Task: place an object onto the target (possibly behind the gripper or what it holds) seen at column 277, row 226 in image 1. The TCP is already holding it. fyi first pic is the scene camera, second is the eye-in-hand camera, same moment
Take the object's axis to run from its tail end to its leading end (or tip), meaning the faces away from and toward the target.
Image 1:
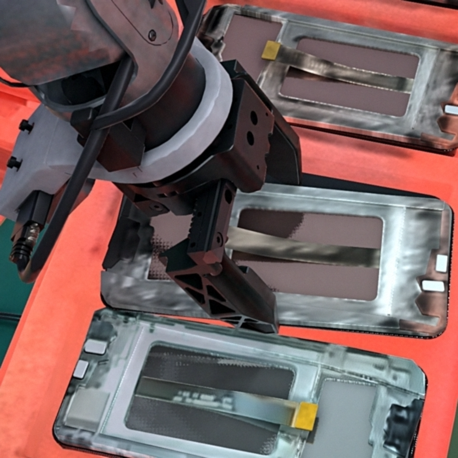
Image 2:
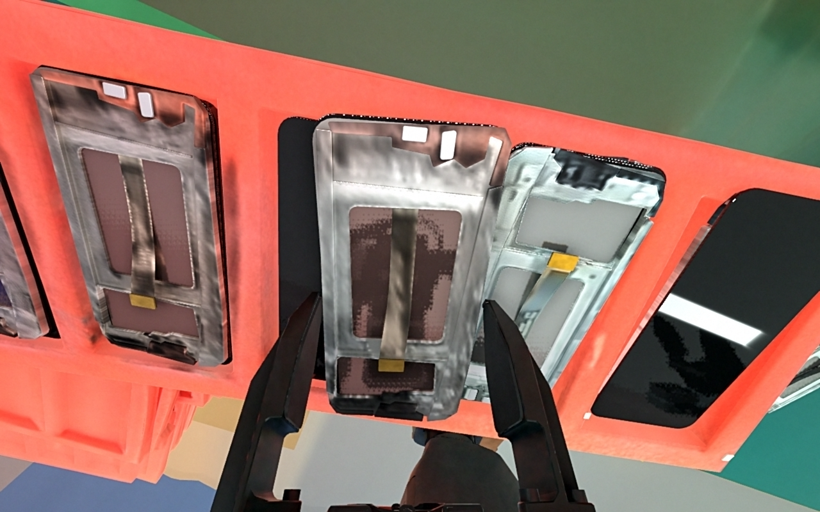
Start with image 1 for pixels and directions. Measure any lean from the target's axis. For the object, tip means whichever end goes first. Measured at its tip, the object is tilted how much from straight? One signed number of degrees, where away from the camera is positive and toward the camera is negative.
+4°
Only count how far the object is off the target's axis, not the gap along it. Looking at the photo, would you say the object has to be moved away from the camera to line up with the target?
Yes
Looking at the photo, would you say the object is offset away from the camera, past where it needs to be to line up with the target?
No
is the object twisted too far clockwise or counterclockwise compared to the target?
counterclockwise
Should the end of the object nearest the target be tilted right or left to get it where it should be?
left
